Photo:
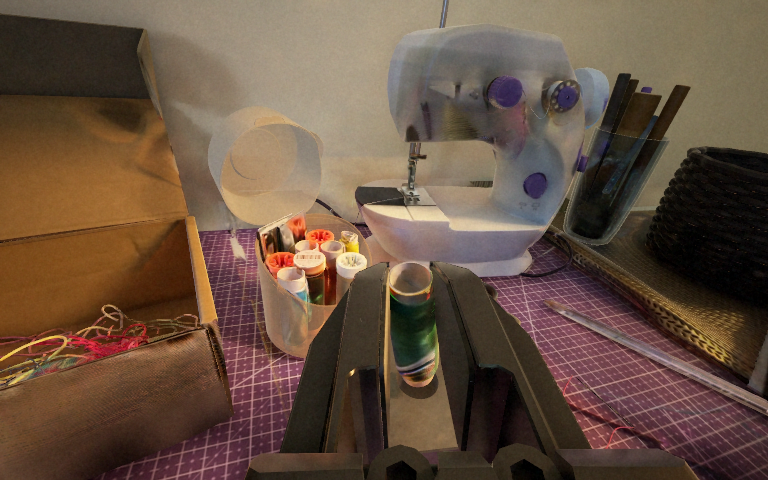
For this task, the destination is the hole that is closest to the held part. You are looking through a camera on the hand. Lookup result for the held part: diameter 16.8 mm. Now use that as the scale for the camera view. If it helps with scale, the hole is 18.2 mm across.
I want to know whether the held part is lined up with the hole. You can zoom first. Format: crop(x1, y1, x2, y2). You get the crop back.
crop(280, 200, 560, 480)
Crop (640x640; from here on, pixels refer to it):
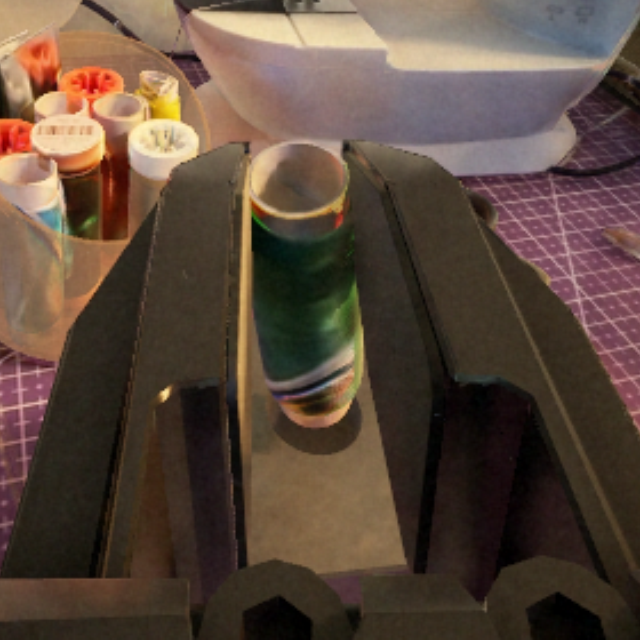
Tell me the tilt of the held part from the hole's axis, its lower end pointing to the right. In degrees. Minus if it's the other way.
+8
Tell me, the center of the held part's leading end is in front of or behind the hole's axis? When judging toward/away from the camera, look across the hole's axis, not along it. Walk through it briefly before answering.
Lower end at (314, 391), hole at (314, 410)
Gap along the axis ≈ 10.4 mm
Pushed straight in, it lands at (306, 428)
Its miss has a component of 19.8 px toward the viewer
Scale that way ≈ 4.59 px/mm
Offset = 19.8 / 4.59 = 4.3 mm
=> in front
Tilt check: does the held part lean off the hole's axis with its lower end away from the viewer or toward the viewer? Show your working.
Lower end at (314, 391)
50 mm back along its center line: (299, 206)
If it were straight, that would be at (364, 159)
The difference has a component of 49.3 px toward the viewer
At about 4.24 px/mm, that's 49.3 / 4.24 = 11.6 mm
Its upper end leans asin(11.6 / 50) = 13° that way, so its lower end points away from the viewer
=> away
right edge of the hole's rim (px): (362, 424)
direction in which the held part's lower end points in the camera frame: [0.11, 0.75, 0.65]
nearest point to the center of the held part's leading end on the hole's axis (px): (322, 373)
